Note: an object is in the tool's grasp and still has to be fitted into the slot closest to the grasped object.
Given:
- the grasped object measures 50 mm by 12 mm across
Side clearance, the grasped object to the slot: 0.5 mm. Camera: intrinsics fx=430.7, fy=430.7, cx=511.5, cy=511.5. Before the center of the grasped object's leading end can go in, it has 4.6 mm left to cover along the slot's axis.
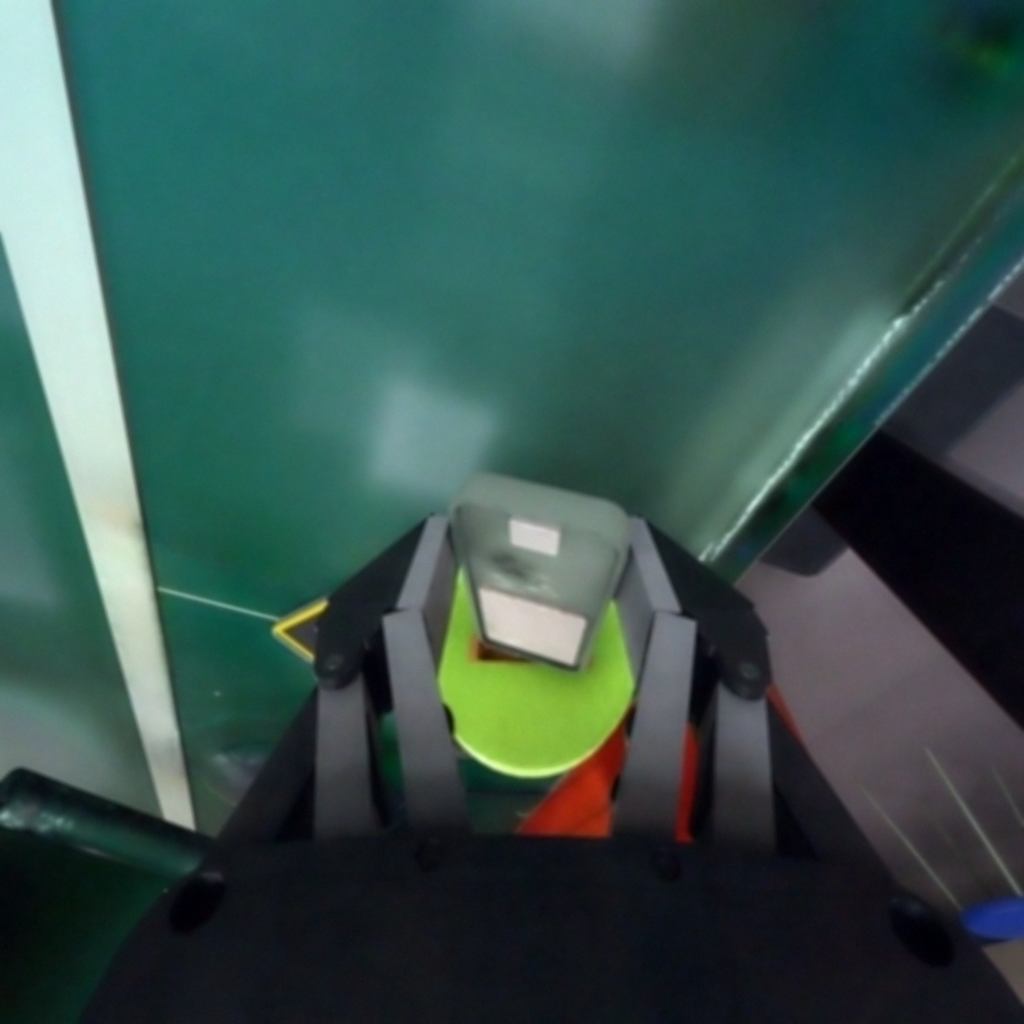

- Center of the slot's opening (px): [530, 648]
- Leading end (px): [532, 648]
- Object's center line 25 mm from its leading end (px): [533, 628]
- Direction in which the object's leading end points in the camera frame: [0.02, 0.60, 0.80]
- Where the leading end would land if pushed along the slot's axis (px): [532, 652]
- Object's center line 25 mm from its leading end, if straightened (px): [533, 628]
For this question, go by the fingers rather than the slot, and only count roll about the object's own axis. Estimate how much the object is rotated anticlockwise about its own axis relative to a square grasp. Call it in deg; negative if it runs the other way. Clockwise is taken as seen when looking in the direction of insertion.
-17
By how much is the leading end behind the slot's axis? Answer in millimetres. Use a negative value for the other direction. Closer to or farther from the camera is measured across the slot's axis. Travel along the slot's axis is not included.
-1.6
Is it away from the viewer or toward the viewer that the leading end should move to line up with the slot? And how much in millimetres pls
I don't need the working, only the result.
1.6 mm away
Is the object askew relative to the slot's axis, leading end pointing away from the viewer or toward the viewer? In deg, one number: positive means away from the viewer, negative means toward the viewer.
0
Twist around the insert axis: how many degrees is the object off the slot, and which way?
16°, clockwise
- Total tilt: 0°
